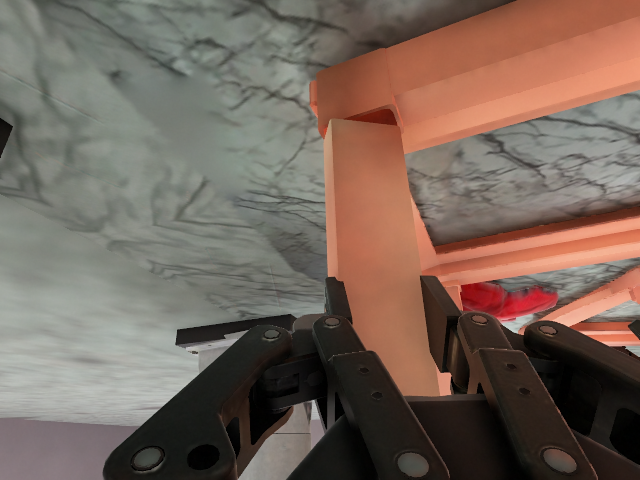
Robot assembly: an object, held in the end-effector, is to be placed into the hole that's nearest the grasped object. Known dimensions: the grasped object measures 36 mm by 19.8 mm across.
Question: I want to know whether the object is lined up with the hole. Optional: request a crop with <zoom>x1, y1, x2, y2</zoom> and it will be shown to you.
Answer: <zoom>220, 40, 580, 400</zoom>
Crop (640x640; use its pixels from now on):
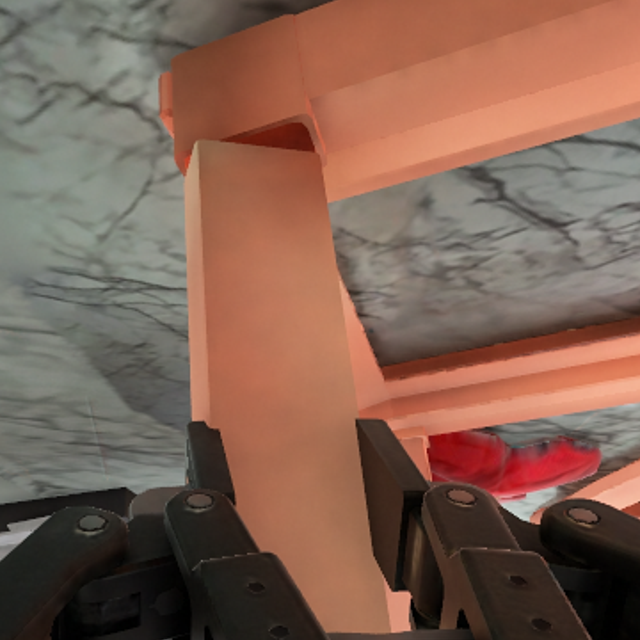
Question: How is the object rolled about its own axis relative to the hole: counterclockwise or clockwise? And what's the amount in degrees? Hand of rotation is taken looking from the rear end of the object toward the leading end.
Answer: clockwise, 33°
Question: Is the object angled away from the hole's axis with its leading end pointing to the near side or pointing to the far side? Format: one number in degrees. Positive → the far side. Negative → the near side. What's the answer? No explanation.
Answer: 1
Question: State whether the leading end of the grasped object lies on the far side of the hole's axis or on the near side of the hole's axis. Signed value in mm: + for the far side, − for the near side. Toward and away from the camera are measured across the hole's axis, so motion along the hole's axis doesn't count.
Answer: -0.6
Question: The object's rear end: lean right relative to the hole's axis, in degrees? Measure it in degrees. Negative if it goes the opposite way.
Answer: 0
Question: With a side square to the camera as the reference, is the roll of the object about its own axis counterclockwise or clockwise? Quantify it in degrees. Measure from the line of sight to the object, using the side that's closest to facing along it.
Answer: clockwise, 19°
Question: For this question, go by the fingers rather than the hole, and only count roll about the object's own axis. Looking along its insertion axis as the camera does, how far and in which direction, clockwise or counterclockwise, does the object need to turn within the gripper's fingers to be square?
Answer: It needs to turn 8° counterclockwise in the fingers.
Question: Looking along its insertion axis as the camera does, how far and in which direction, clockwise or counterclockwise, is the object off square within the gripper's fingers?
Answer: It's 8° clockwise off square in the fingers.
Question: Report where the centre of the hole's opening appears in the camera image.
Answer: (251, 161)
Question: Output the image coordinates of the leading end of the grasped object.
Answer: (250, 170)
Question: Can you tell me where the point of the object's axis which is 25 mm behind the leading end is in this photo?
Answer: (256, 241)
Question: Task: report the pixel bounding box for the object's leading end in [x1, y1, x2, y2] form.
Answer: [182, 138, 322, 199]
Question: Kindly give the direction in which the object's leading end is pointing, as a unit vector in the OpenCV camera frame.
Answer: [-0.02, -0.88, 0.47]
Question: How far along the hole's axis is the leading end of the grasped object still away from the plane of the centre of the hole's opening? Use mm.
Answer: 4.0 mm
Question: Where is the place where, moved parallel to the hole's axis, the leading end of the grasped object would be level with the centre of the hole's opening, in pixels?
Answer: (249, 159)
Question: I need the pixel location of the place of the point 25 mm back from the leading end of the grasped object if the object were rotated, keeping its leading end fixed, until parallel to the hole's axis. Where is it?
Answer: (257, 241)
